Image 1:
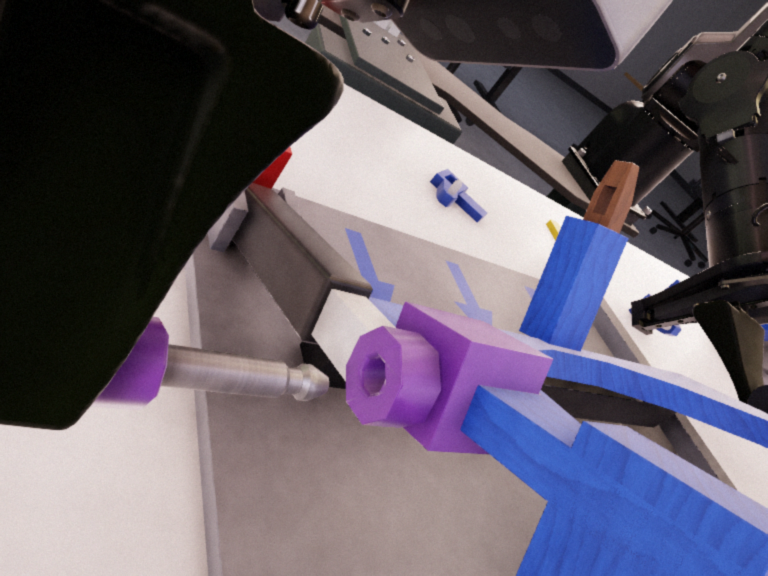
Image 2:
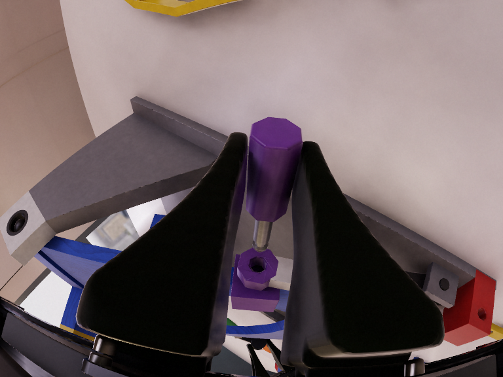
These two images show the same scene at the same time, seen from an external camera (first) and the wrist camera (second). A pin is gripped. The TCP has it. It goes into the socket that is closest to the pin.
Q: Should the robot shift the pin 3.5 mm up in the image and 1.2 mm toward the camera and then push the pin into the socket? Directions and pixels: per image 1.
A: Yes. It's already straight, so go ahead.

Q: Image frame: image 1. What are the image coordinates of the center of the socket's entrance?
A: (372, 374)

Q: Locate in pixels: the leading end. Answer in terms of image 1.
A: (325, 384)

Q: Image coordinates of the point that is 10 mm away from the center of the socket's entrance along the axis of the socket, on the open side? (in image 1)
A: (336, 370)

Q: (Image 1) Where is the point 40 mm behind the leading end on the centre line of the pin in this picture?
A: (140, 362)

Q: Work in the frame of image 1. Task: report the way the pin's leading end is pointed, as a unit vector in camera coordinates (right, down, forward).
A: [0.79, 0.20, 0.58]

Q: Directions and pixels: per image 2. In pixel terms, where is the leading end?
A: (259, 248)

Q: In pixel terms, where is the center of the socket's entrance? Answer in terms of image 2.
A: (258, 264)

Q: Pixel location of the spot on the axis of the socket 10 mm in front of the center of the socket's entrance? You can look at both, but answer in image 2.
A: (259, 256)

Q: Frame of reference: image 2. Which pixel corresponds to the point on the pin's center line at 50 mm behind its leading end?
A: (269, 186)

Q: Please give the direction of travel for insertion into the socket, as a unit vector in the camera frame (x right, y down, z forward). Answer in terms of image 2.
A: [-0.03, 0.67, 0.74]

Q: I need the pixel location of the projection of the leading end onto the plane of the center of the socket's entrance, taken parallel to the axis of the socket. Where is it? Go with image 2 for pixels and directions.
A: (258, 258)

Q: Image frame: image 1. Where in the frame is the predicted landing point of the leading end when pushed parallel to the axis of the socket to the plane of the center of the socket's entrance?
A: (367, 388)
